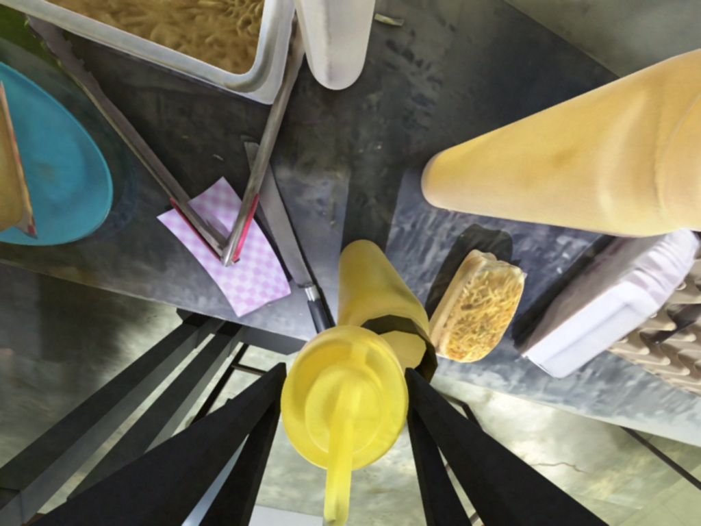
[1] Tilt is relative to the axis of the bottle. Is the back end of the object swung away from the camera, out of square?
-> No
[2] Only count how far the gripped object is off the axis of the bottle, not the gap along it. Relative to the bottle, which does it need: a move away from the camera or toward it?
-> away
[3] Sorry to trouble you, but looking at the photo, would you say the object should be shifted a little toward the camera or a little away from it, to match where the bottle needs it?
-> away
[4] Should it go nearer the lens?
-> No
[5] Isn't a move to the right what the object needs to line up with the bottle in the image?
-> Yes
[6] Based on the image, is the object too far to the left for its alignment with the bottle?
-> Yes
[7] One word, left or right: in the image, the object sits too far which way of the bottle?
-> left
